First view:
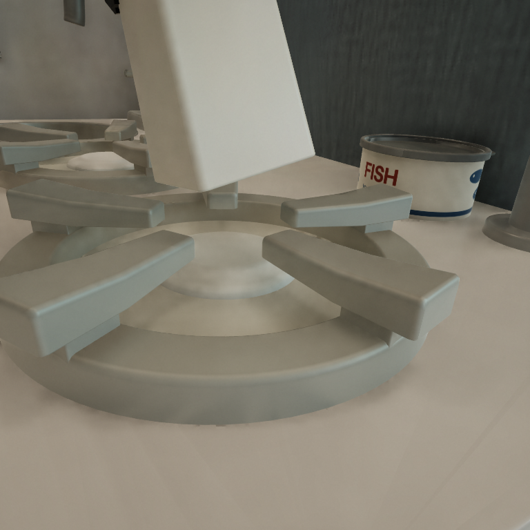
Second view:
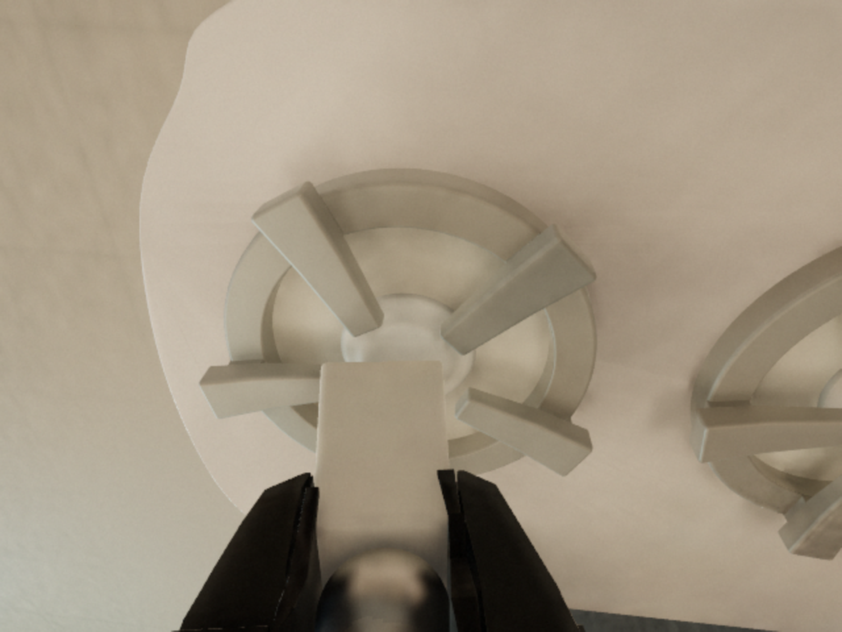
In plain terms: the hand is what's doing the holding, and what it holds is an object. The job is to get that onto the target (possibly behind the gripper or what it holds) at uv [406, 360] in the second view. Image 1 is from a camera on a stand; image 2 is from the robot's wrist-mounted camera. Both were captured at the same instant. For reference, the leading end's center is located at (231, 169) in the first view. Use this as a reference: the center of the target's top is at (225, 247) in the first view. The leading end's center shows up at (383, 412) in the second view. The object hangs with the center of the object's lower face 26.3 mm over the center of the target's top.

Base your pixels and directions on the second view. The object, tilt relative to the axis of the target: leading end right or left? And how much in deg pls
left, 7°
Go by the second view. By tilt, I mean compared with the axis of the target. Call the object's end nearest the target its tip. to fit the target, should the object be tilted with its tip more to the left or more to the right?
right
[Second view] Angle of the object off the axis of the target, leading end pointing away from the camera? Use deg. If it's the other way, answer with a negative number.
+12
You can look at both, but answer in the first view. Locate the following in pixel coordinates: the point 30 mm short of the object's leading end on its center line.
(205, 56)
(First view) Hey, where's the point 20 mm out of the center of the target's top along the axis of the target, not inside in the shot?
(225, 187)
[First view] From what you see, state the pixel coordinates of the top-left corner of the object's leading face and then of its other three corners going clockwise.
(153, 182), (251, 153), (318, 155), (201, 193)
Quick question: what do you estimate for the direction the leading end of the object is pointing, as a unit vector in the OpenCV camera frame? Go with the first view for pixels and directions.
[0.19, 0.90, 0.39]
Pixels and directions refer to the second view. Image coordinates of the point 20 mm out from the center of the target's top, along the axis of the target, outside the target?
(399, 399)
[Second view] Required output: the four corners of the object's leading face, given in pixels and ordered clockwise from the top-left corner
(320, 361), (443, 359), (439, 457), (327, 460)
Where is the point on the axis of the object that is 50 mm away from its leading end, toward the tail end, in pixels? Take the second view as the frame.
(383, 542)
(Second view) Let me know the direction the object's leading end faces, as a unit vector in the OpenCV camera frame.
[-0.07, -0.39, 0.92]
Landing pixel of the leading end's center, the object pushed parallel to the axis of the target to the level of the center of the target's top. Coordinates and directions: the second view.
(394, 358)
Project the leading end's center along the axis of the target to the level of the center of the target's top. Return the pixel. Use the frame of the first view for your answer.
(230, 252)
